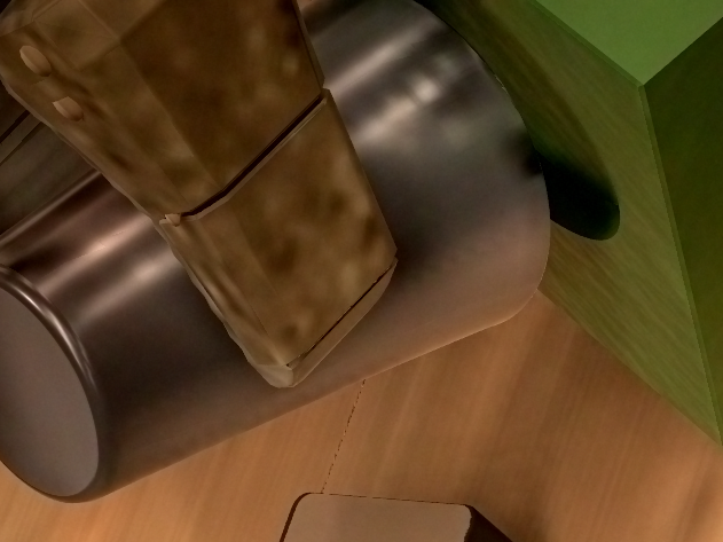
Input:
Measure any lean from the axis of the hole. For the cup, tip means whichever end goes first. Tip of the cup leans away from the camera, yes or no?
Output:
Yes
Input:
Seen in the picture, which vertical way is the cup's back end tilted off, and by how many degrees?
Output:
Up, 8.0°
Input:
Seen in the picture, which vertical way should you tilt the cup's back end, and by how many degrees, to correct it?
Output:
Down, 8.0°
